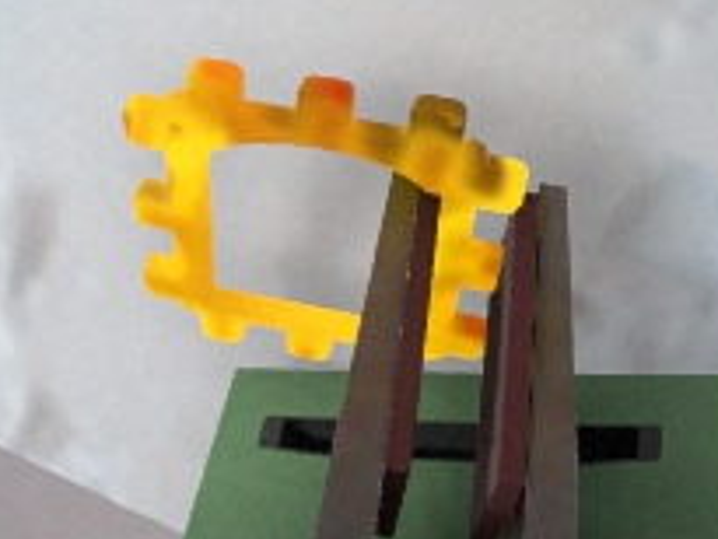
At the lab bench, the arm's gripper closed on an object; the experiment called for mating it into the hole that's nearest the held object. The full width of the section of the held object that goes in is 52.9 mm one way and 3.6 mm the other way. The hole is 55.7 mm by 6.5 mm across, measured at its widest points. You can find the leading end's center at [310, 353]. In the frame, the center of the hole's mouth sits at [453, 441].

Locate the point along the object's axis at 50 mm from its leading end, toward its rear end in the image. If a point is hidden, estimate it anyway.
[322, 106]
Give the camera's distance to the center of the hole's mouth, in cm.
16.4 cm
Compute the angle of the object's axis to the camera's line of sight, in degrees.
38°
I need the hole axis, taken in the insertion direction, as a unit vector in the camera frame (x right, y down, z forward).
[0.21, 0.67, 0.71]
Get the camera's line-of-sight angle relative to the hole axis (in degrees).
34°
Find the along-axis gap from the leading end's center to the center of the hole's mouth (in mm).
6.5 mm
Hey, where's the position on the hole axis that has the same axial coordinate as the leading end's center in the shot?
[446, 417]
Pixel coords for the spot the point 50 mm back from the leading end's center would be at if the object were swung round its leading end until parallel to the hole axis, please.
[211, 110]
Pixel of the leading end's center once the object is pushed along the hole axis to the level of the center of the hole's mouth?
[320, 377]
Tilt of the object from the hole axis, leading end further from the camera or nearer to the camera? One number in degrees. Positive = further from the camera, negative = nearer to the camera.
5
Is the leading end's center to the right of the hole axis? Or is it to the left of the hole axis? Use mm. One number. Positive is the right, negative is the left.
-16.2
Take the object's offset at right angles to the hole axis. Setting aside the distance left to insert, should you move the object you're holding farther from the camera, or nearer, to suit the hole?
Nearer
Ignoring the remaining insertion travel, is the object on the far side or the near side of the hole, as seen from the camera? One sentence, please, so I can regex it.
It is on the far side.
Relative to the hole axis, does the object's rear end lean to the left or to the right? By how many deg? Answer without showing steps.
Right, 15°
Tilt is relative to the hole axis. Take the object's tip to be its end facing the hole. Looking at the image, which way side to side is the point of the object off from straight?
Left
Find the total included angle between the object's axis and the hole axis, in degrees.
16°
